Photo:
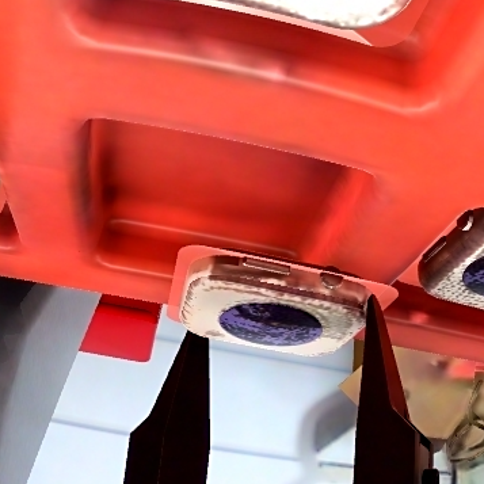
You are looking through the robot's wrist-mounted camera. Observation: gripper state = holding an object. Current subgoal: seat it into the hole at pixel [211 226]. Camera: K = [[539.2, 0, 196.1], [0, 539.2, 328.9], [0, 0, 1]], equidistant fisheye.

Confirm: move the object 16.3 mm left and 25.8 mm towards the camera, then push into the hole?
Yes. It's already straight, so go ahead.
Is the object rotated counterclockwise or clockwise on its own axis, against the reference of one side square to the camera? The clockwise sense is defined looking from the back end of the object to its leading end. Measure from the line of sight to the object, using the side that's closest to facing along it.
Clockwise
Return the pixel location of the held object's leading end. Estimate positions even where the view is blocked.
[274, 291]
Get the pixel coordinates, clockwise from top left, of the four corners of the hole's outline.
[68, 115], [392, 178], [301, 301], [88, 264]
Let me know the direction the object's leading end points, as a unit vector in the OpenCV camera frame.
[0.15, -0.92, 0.37]
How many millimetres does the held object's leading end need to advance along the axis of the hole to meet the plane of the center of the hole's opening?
1.4 mm
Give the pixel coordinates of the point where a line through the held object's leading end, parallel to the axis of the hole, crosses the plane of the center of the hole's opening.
[274, 286]
